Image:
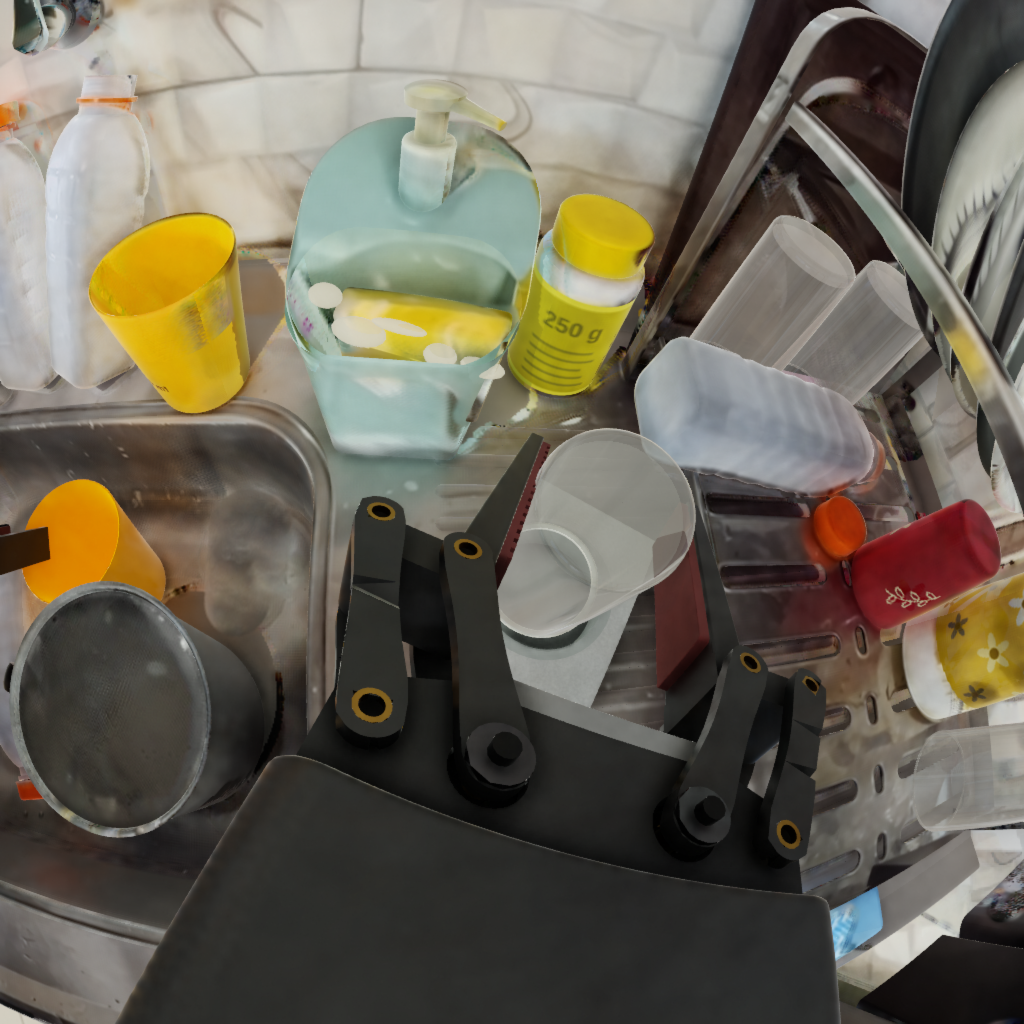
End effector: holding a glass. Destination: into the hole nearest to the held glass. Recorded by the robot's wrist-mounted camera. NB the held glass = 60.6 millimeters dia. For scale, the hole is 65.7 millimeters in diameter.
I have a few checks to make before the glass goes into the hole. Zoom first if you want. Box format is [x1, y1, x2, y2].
[390, 360, 720, 690]
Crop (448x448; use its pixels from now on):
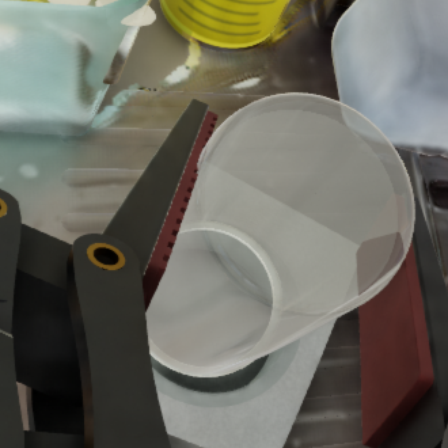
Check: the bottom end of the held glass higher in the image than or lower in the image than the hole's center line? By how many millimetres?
3 mm higher
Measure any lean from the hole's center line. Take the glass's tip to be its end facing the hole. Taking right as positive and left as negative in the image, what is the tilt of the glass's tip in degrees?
4°
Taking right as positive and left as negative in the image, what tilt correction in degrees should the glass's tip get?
-4°
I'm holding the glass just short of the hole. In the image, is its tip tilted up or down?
Up
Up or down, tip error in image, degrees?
Up 7°
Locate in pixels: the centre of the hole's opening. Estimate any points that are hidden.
[210, 309]
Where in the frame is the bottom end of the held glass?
[204, 298]
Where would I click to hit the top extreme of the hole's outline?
[208, 231]
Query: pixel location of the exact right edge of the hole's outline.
[289, 313]
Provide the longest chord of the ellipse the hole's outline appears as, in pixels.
168
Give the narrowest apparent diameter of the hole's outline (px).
156
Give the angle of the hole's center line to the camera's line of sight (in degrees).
22
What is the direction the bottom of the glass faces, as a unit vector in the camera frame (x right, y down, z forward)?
[-0.13, 0.29, 0.95]
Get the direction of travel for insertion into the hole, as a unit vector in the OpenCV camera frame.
[-0.19, 0.40, 0.89]
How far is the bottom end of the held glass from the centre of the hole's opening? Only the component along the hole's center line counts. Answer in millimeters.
5 mm
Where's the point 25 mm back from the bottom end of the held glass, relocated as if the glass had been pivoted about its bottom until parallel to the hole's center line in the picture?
[221, 277]
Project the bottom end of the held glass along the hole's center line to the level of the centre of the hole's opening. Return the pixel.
[201, 301]
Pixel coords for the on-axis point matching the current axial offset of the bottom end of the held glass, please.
[213, 306]
